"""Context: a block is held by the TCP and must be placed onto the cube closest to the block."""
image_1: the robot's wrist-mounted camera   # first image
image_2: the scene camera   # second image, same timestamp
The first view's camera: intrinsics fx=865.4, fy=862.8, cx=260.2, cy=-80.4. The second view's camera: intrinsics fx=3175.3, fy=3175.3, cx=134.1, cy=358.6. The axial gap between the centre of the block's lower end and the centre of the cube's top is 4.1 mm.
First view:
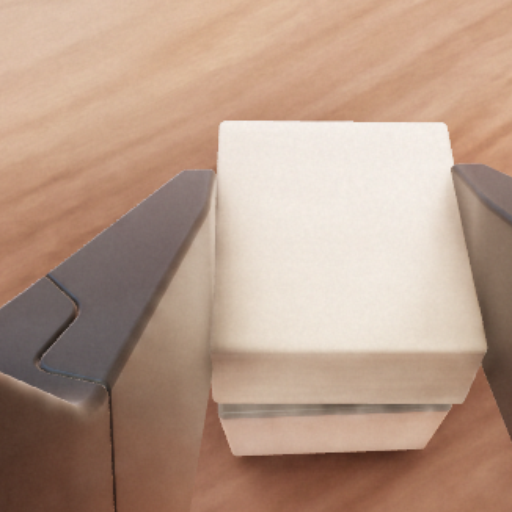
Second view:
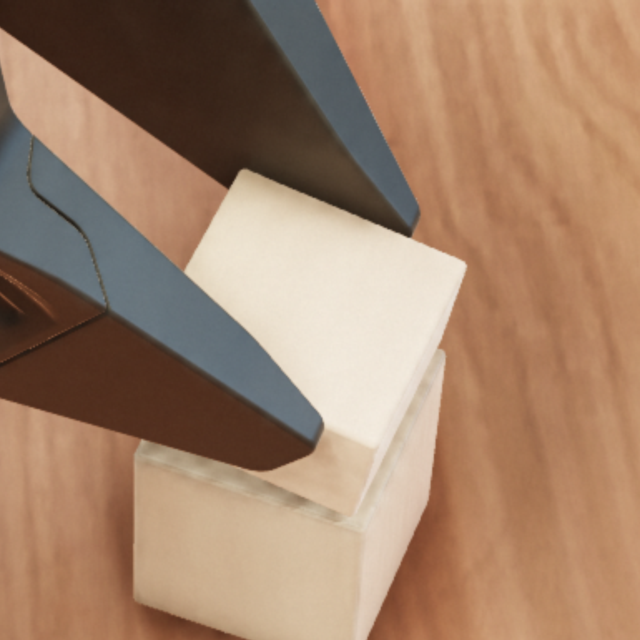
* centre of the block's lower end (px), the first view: [332, 284]
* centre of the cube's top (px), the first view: [327, 290]
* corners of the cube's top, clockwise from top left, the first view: [220, 184], [423, 180], [454, 414], [215, 418]
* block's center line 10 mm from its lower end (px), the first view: [336, 246]
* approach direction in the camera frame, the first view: [0.01, 0.63, 0.78]
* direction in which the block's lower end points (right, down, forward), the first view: [0.00, 0.74, 0.67]
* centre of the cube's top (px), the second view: [290, 400]
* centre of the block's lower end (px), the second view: [285, 379]
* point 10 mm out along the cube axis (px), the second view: [292, 345]
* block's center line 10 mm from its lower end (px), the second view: [300, 329]
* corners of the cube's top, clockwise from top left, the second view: [219, 277], [449, 348], [365, 530], [127, 453]
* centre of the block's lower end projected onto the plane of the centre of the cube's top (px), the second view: [285, 400]
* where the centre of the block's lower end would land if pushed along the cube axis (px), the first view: [330, 294]
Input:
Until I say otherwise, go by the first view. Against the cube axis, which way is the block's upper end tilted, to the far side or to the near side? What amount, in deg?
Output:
9 degrees to the far side
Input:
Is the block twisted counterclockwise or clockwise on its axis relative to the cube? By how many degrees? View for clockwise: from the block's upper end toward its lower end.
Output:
1 degree clockwise
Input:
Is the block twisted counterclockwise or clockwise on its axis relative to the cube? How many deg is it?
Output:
1 degree clockwise
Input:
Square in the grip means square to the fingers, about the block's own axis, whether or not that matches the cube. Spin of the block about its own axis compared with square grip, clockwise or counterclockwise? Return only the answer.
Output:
clockwise
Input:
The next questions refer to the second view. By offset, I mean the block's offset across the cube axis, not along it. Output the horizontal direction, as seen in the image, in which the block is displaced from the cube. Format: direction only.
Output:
left
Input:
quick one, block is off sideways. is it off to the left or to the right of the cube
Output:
to the left
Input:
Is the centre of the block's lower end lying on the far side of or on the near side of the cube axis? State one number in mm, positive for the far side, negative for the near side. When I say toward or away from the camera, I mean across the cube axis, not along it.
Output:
-0.1
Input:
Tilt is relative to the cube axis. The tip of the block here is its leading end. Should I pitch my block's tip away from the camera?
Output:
No.
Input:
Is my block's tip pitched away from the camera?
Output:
Yes.
